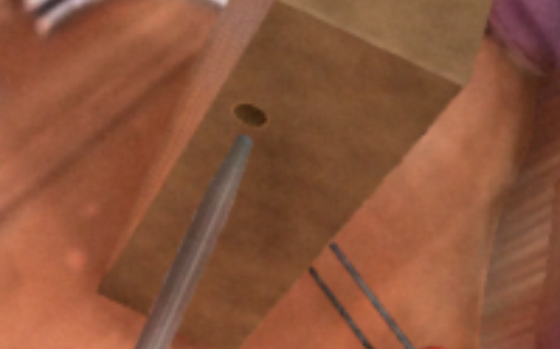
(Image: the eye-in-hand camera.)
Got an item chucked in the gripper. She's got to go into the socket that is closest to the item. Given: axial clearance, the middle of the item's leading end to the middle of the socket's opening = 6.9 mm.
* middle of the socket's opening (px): [250, 115]
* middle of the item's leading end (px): [244, 139]
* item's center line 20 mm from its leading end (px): [192, 258]
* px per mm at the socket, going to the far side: 4.0
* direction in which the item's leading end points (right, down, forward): [0.41, -0.82, 0.39]
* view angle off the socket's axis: 54°
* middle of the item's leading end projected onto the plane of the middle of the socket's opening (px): [258, 103]
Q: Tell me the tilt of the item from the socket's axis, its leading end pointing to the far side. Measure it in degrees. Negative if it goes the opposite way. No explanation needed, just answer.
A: -10
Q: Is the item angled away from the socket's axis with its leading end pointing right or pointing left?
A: right
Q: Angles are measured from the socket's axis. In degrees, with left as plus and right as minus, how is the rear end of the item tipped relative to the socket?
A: +2°
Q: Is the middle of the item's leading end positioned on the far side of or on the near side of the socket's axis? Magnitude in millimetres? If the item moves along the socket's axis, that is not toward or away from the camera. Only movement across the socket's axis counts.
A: near side, 3.4 mm
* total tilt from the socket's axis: 11°
